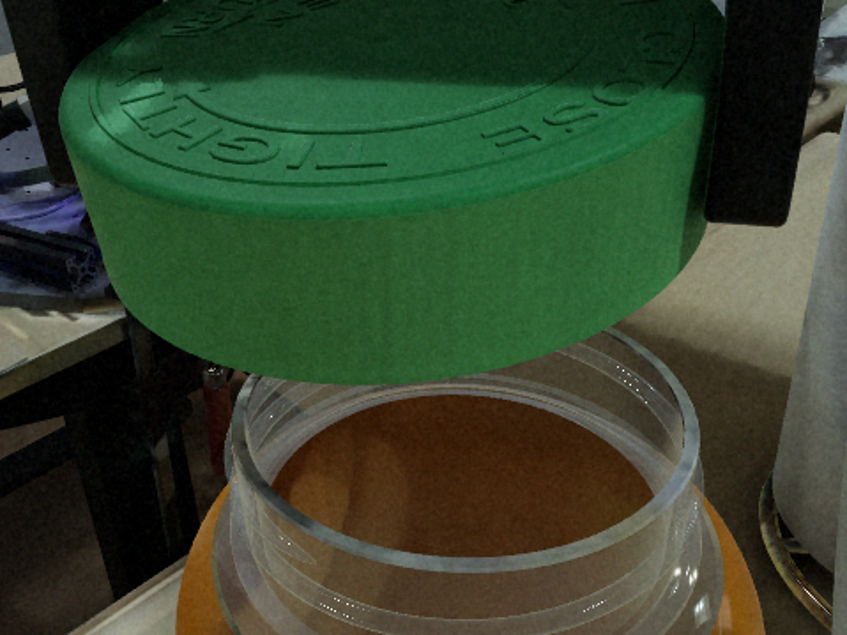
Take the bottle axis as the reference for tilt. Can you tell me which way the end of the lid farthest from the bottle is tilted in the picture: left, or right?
Left
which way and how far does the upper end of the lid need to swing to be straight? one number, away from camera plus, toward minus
+8°
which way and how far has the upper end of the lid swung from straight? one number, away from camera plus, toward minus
-8°
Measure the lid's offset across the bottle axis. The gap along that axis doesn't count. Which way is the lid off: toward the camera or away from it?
Away from the camera, 2.0 mm.
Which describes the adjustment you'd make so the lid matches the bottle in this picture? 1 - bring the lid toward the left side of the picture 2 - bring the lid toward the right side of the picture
2
